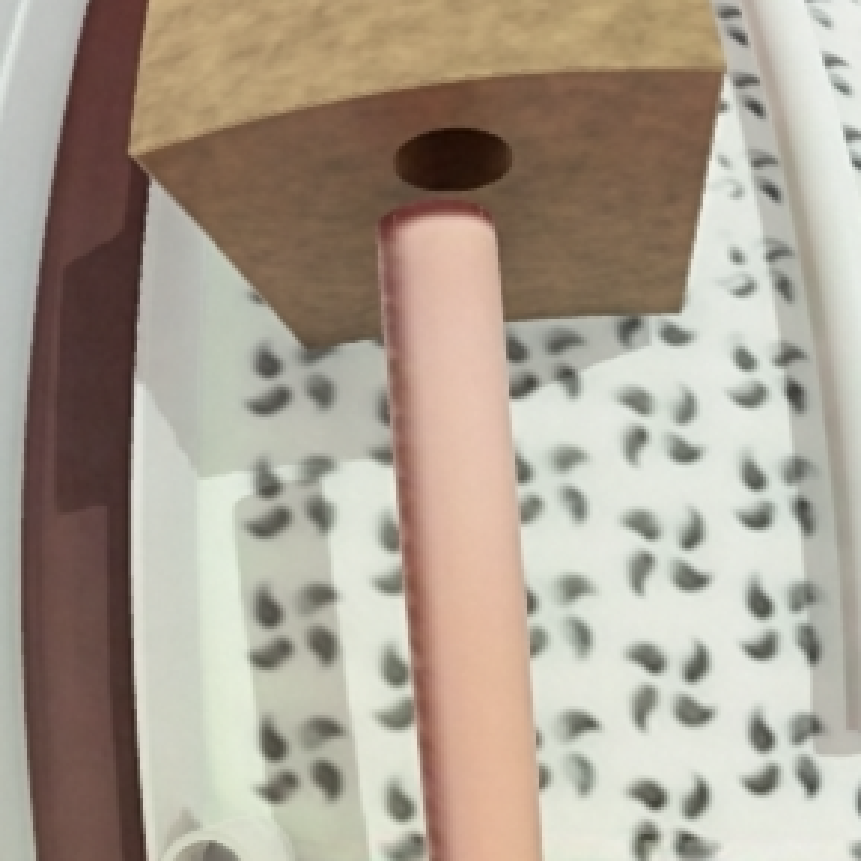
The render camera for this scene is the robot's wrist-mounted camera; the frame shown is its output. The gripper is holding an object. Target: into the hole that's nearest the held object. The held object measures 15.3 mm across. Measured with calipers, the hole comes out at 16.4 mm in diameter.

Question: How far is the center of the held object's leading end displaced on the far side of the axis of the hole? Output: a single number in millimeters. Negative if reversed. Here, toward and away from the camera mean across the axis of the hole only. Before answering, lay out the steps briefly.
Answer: Leading end at x=435, y=225, hole at x=453, y=161
Gap along the axis ≈ 11.6 mm
Pushed straight in, it lands at x=431, y=163
Its miss has a component of 1.1 px to the far side
Scale that way ≈ 3.89 px/mm
Offset = 1.1 / 3.89 = 0.3 mm
Final answer: 0.3
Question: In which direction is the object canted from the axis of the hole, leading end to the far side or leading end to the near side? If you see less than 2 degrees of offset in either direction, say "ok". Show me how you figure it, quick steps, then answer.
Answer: If it were straight, the object would be seen about 56° from end-on
It's seen about 61° from end-on
Its tail end leans 61 - 56 = 5° to the far side, so its leading end points to the near side
Final answer: near side
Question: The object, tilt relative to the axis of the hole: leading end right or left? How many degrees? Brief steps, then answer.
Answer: Leading end at x=435, y=225
50 mm back along its center line: x=462, y=564
If it were straight, that would be at x=455, y=559
The difference has a component of 6.7 px right
At about 8.05 px/mm, that's 6.7 / 8.05 = 0.8 mm
Its tail end leans asin(0.8 / 50) = 1° that way, so its leading end points left
Final answer: left, 1 degree
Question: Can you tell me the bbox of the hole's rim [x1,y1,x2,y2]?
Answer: [392, 127, 514, 191]
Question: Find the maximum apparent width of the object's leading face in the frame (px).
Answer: 117 px
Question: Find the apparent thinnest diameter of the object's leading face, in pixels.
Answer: 50 px
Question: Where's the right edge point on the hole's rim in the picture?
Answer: x=514, y=158
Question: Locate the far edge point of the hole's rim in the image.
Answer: x=454, y=191
